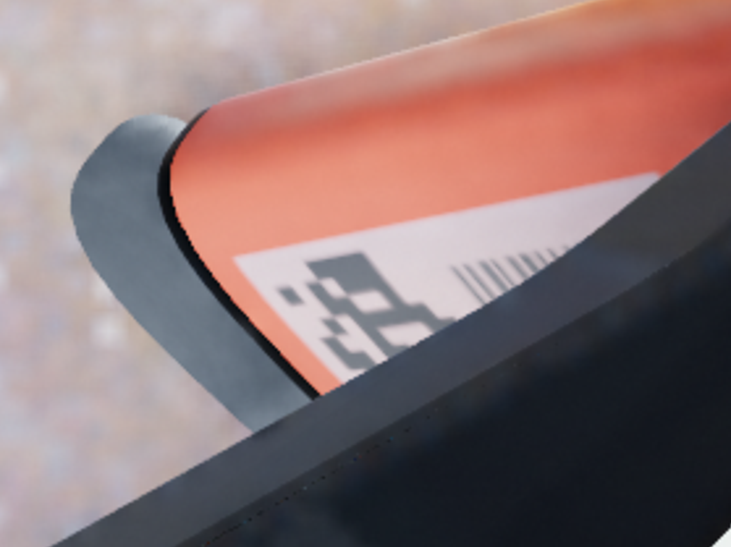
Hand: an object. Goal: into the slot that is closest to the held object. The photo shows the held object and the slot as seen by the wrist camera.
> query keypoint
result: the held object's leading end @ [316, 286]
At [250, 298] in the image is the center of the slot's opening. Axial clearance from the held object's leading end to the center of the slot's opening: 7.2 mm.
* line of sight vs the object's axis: 36.3°
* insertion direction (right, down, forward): [-0.57, 0.11, 0.81]
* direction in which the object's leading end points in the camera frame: [-0.67, 0.13, 0.73]
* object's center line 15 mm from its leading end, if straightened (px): [449, 261]
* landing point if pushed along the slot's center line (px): [259, 297]

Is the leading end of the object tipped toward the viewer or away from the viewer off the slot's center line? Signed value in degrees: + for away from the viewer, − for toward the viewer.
-7.9

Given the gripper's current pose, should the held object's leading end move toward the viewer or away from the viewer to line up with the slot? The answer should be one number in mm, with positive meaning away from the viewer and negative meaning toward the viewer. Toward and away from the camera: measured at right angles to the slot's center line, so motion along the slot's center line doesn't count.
-0.6
